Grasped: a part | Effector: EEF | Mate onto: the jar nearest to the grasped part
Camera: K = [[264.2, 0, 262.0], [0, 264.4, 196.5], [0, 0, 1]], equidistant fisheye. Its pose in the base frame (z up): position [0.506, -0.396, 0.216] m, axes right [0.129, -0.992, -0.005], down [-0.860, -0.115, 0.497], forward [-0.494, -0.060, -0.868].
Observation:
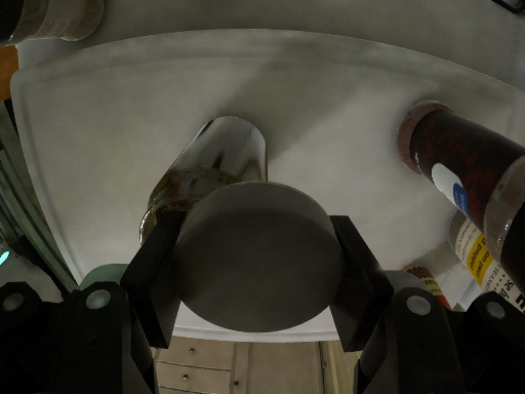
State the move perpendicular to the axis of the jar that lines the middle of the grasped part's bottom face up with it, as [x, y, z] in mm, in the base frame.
[-4.3, 17.7, 0.0]

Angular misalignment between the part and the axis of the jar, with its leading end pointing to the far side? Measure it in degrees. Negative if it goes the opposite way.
2

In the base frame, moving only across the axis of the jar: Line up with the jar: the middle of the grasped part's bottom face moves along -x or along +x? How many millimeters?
4 mm -x

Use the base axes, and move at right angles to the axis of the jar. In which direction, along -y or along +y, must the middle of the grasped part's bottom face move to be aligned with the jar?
+y

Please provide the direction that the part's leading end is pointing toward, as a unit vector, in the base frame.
[-0.04, 0.02, -1.00]

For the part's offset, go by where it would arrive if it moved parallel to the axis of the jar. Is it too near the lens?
Yes

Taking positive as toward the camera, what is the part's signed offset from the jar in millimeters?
+6 mm
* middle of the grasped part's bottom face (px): [257, 252]
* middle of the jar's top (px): [198, 250]
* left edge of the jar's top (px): [138, 237]
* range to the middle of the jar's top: 8.2 cm
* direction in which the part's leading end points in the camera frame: [-0.02, -0.47, 0.88]
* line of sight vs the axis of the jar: 44 degrees
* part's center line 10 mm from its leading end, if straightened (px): [256, 277]
